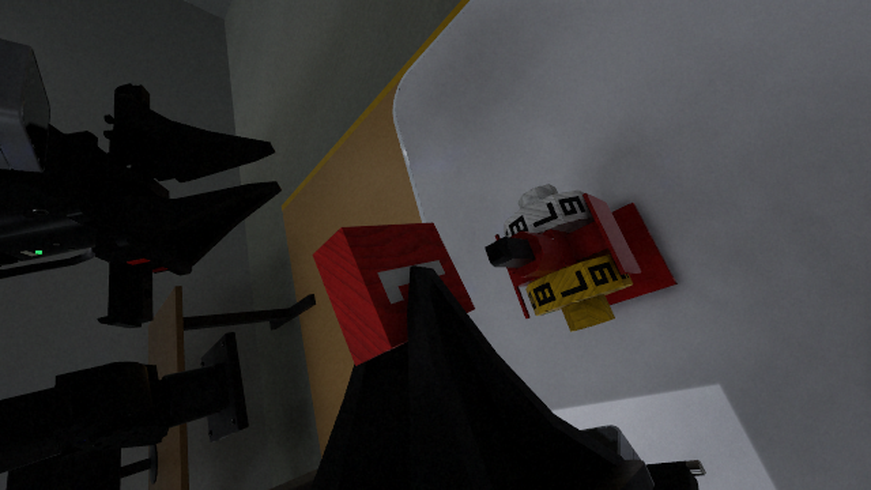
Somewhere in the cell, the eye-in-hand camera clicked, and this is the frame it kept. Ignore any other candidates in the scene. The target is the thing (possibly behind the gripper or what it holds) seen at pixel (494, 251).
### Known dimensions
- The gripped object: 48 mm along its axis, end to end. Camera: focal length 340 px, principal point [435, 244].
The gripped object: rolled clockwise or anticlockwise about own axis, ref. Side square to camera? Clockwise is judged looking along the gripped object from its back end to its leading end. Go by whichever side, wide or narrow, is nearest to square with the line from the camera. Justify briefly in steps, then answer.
Across its leading end, its midline runs from [418, 233] to [458, 317]
Square to the camera, that would run from [426, 228] to [450, 320]
So it's rolled about 14° anticlockwise
Final answer: anticlockwise
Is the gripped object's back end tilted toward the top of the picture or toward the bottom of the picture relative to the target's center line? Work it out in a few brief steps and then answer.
Leading end at [438, 273]
30 mm back along its center line: [388, 286]
If it were straight, that would be at [382, 274]
The difference has a component of 11.4 px toward the bottom of the picture
At about 2.8 px/mm, that's 11.4 / 2.8 = 4.1 mm
Its back end leans asin(4.1 / 30) = 8° that way, so its leading end points toward the top of the picture
Final answer: down
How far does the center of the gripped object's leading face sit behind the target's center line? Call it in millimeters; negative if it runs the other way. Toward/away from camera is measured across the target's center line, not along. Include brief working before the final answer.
Leading end at [438, 273], target at [494, 251]
Gap along the axis ≈ 35.8 mm
Pushed straight on, it lands at [485, 273]
Its miss has a component of 8.0 px away from the viewer
Scale that way ≈ 1.69 px/mm
Offset = 8.0 / 1.69 = 4.7 mm
Final answer: +4.7
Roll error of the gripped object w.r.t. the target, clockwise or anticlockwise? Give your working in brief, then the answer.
Across its leading end, its midline runs from [418, 233] to [458, 317]
Matched to the target, that would run from [423, 230] to [453, 319]
So it's rolled about 8° anticlockwise
Final answer: anticlockwise
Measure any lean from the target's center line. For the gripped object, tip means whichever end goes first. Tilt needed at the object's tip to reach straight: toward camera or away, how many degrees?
Toward, 6°
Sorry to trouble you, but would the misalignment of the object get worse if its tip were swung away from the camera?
Yes
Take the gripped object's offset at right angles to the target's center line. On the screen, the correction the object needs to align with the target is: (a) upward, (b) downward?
(a) upward
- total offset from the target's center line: 11.9 mm
